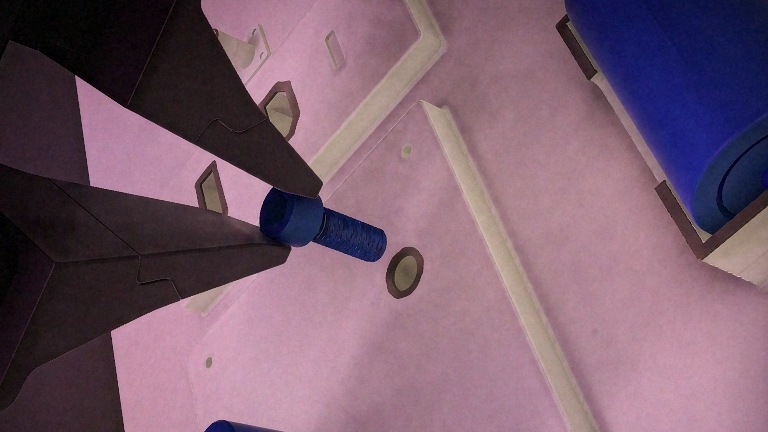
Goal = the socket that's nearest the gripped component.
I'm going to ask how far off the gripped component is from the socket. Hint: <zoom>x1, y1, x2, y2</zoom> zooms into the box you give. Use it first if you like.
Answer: <zoom>230, 130, 490, 390</zoom>
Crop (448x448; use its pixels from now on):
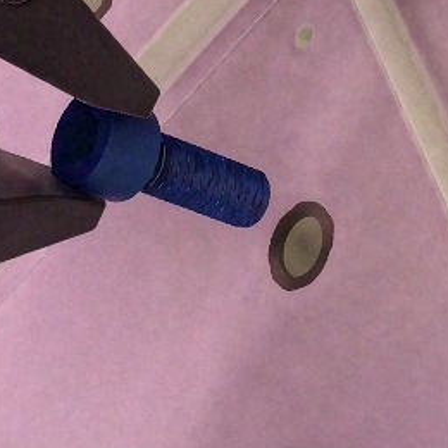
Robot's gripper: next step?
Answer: Shift the gripped component 3.8 mm down in the image and 1.2 mm away from the camera. Then slide it straight in.
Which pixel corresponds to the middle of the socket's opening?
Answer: [300, 245]
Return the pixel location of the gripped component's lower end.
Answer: [250, 199]
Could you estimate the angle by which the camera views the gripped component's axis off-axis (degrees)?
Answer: 52
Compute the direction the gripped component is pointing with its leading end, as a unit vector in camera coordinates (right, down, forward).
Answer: [0.74, 0.28, 0.61]
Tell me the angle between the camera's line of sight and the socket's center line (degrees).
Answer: 50
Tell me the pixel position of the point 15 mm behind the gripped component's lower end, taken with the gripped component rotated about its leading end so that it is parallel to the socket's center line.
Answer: [162, 169]
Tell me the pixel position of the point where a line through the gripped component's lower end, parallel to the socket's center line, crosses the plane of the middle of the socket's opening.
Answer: [314, 221]
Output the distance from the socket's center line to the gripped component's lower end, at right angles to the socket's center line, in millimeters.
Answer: 4.0
